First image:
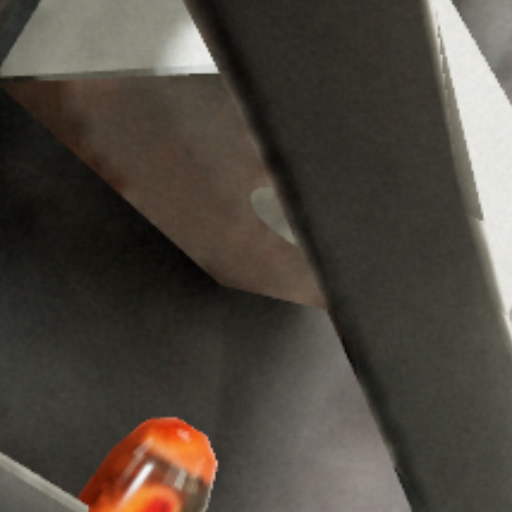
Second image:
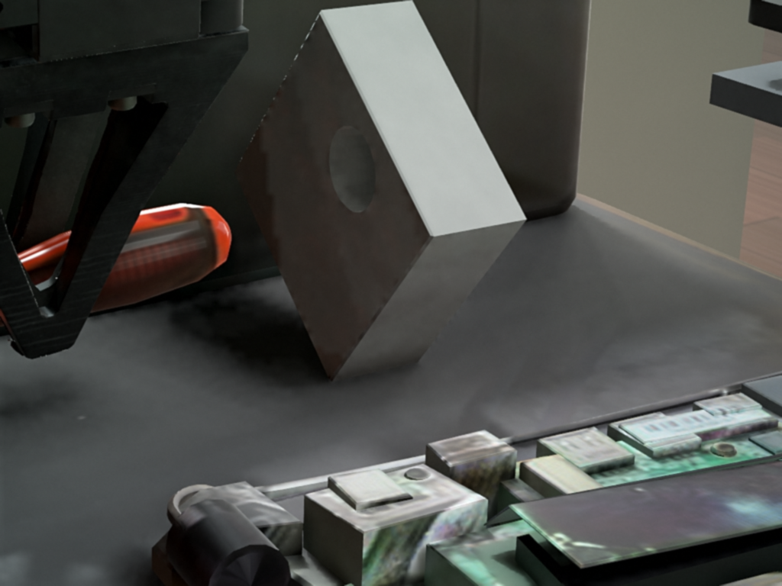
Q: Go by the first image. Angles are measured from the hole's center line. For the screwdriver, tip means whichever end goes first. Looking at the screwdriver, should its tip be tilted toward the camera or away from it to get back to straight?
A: away
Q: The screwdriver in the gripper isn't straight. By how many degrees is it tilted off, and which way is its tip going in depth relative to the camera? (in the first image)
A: 6°, tip toward the camera
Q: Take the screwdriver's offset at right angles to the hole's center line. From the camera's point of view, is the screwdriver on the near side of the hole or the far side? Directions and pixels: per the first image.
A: The far side.
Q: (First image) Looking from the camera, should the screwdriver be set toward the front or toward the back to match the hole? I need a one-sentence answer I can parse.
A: It should be set toward the front.
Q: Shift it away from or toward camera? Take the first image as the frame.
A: Toward
